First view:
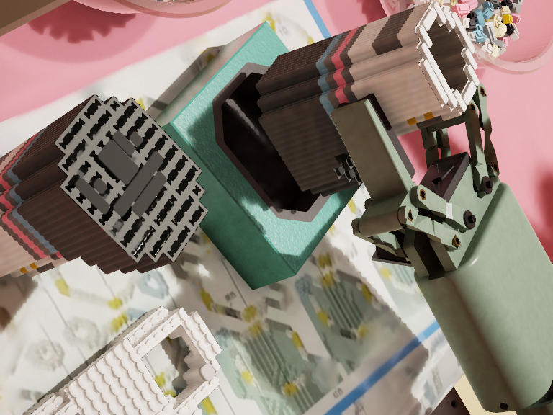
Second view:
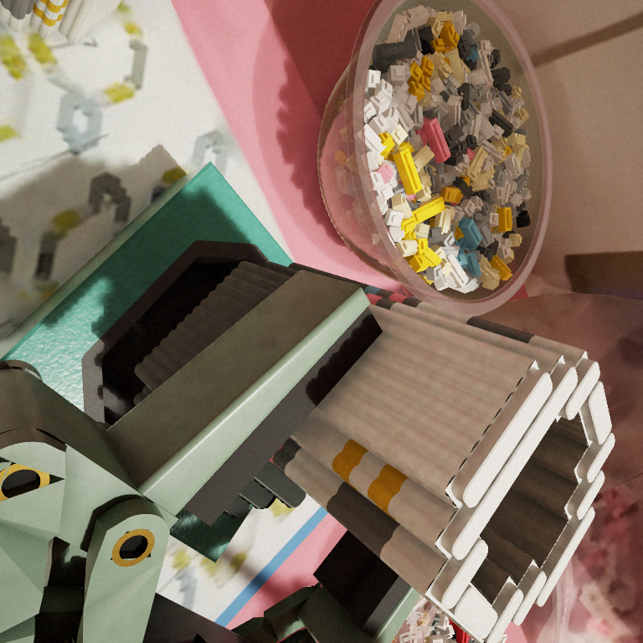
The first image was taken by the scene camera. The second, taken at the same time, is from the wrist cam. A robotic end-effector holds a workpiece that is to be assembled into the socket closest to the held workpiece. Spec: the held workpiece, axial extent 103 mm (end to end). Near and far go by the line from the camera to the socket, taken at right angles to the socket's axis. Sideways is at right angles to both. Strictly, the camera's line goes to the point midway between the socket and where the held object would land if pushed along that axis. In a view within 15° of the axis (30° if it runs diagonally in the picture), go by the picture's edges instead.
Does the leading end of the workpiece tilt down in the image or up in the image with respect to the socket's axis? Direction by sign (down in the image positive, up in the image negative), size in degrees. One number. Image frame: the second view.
-12

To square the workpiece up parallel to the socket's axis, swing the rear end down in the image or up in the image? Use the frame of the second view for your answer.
up

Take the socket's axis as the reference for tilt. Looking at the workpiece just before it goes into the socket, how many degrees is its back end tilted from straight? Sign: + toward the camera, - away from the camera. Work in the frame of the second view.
-3°

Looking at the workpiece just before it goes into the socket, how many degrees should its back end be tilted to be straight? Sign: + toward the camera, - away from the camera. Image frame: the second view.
+3°

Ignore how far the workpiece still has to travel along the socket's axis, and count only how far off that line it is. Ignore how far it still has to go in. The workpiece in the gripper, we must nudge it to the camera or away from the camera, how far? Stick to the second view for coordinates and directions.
To the camera, 4 mm.
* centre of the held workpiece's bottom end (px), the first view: (301, 126)
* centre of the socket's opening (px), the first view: (279, 142)
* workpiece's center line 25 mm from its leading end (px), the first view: (337, 114)
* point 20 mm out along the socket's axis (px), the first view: (301, 131)
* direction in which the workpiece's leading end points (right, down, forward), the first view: [-0.78, 0.23, 0.58]
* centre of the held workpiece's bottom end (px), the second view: (248, 370)
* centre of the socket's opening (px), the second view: (216, 363)
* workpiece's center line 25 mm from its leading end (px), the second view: (286, 396)
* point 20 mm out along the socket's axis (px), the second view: (241, 369)
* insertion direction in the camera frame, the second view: [-0.61, -0.03, 0.79]
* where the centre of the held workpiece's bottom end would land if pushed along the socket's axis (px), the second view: (224, 365)
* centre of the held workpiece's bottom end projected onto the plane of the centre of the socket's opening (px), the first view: (280, 136)

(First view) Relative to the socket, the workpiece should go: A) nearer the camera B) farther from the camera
A

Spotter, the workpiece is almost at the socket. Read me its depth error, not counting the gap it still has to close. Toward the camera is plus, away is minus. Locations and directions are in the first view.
-3 mm

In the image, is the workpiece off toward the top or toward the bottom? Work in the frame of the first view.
Top
